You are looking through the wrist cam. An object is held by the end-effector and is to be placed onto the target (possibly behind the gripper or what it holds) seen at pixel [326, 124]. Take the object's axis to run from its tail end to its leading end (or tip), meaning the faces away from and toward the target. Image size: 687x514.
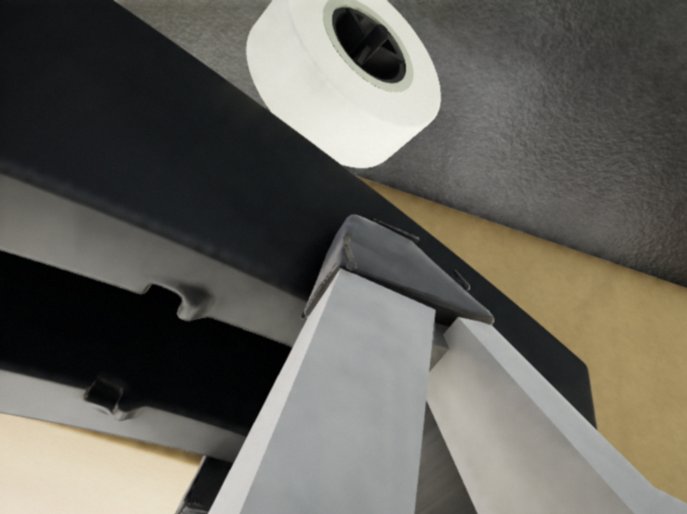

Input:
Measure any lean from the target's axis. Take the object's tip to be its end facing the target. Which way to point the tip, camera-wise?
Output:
Toward the camera.
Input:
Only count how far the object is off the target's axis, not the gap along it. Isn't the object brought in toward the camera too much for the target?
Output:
No
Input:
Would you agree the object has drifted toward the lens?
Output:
No
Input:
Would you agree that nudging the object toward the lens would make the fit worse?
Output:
No
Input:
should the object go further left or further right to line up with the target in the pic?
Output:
further right
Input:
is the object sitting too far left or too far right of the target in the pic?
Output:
too far left
